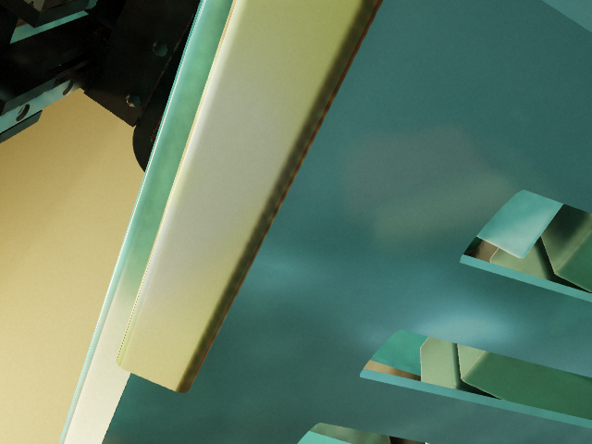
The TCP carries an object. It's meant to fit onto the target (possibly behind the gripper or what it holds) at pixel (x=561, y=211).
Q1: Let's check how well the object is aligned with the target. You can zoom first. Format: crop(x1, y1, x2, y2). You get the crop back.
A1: crop(352, 120, 592, 360)
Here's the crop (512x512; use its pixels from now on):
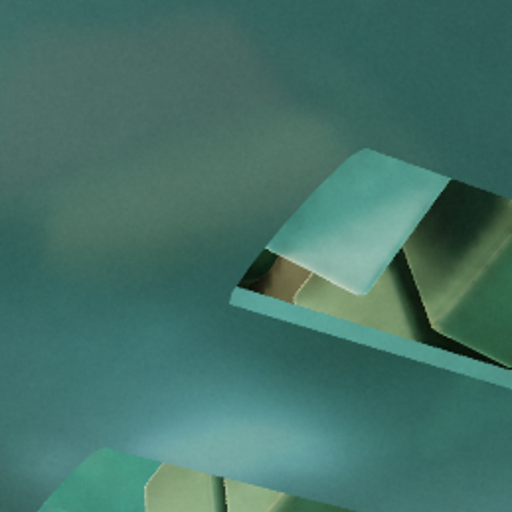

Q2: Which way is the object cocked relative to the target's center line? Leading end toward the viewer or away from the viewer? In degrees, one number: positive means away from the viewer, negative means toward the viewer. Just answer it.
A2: -3

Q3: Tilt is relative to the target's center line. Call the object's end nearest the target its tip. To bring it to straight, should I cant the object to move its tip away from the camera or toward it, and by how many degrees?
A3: Tip away from the camera, 3°

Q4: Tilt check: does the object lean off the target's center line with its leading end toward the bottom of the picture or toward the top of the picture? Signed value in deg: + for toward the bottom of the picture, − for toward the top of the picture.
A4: 1

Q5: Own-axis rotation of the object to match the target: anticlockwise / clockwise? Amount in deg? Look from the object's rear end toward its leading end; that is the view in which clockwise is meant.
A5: Clockwise, 8°

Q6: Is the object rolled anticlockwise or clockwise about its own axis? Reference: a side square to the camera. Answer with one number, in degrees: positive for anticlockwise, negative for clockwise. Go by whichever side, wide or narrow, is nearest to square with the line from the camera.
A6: -11

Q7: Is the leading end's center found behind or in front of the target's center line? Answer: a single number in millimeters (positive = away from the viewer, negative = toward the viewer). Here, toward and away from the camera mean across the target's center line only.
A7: 3.0

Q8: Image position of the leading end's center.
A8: [383, 180]

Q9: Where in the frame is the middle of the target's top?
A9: [447, 193]

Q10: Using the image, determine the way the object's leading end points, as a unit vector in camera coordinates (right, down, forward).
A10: [0.89, 0.45, 0.04]

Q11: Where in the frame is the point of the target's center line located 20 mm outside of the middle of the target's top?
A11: [307, 124]

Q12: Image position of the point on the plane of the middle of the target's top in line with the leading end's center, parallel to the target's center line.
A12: [429, 203]
